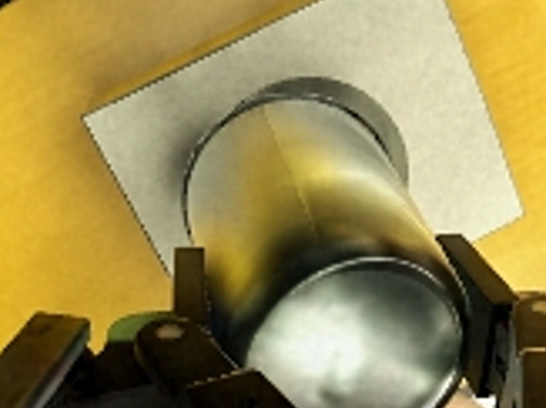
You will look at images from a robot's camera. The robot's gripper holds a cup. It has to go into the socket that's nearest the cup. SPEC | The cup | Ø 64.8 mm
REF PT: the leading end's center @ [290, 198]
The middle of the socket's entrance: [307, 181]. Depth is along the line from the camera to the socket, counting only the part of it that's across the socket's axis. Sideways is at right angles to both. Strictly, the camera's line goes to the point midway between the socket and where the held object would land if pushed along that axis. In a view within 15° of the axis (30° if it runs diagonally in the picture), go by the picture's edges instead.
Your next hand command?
Move the cup 7 mm right and 6 mm away from the camera. Then guide it straight in.
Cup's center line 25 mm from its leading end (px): [303, 230]
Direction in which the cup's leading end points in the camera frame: [0.00, -0.29, 0.96]
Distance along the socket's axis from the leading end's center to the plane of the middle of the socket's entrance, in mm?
Can't tell exactly from this far: probably 7 to 32 mm. A closer look would help.
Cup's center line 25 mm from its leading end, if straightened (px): [303, 228]
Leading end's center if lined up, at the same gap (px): [320, 204]
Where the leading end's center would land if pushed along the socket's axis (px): [280, 176]
